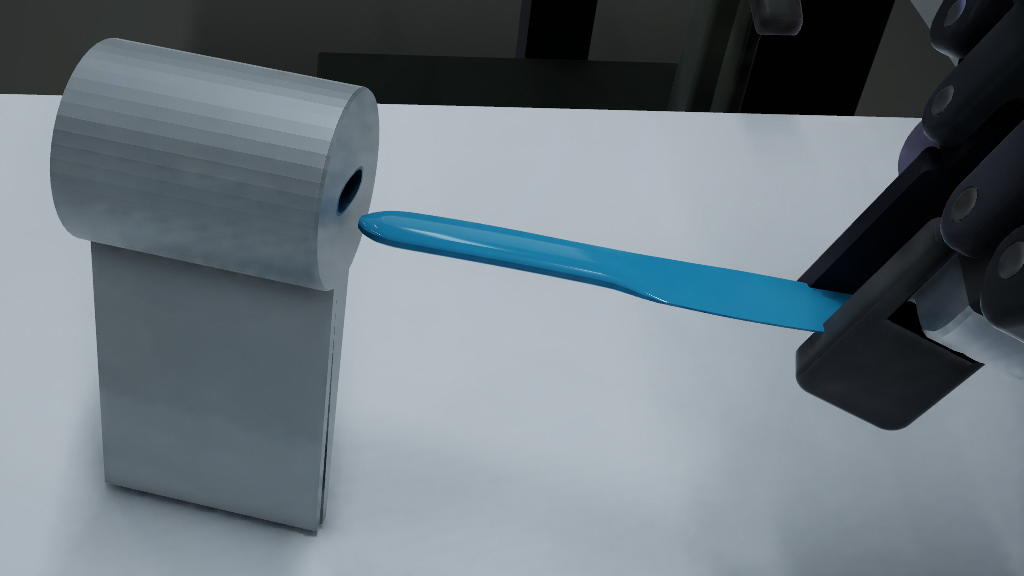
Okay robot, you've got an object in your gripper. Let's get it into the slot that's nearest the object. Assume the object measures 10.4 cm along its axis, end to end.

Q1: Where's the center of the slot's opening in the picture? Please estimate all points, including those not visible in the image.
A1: (350, 190)
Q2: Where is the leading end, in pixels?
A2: (360, 221)
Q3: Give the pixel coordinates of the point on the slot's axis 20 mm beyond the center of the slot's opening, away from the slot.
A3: (461, 213)
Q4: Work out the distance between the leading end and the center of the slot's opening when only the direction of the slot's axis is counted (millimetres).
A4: 2.5
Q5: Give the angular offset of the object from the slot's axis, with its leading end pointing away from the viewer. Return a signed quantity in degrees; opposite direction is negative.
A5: 1
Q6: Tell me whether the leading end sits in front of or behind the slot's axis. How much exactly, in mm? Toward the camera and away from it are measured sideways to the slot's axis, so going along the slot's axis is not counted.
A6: 1.4 mm behind
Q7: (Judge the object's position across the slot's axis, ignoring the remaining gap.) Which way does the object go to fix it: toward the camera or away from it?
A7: Toward the camera, 1.4 mm.
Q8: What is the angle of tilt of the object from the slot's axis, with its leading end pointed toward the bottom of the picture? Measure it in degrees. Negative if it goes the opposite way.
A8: 1
